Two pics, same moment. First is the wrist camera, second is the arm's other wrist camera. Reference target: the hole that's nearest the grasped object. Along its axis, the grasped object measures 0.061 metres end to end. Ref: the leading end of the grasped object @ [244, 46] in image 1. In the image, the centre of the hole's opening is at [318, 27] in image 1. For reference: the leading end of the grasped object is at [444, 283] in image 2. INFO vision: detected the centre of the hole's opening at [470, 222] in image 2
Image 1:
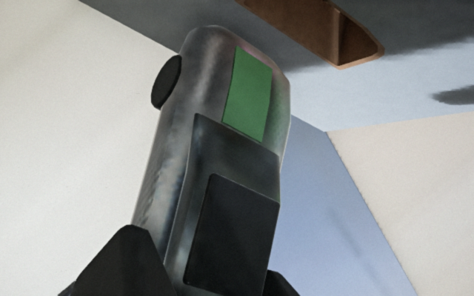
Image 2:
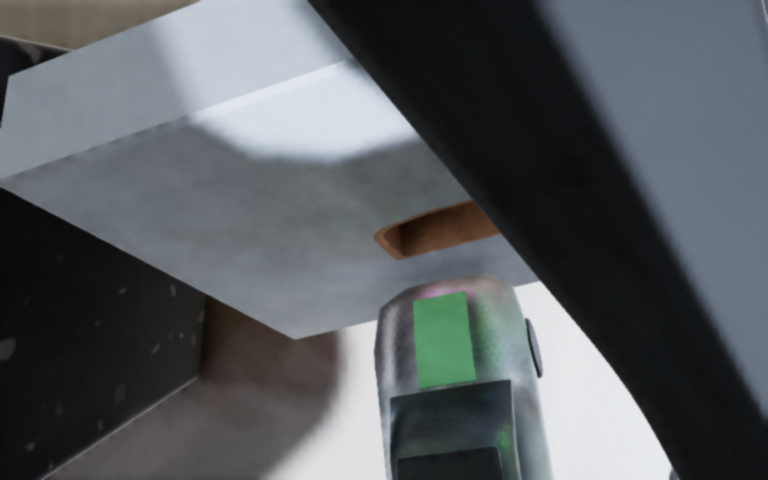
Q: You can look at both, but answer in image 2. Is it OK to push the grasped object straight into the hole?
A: Not yet. Swing the grasped object's tail end 3 degrees right and 2 degrees to the far side, pivoting on its leading end. Shift the grasped object 5.9 mm right and 10.8 mm to the near side. Then slide it straight in.
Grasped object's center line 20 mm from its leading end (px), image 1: [217, 152]
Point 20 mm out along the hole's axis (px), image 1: [297, 136]
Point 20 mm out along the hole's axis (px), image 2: [499, 352]
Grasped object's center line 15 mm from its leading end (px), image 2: [456, 374]
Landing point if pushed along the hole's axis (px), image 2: [439, 257]
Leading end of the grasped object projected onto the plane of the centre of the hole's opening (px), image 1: [249, 22]
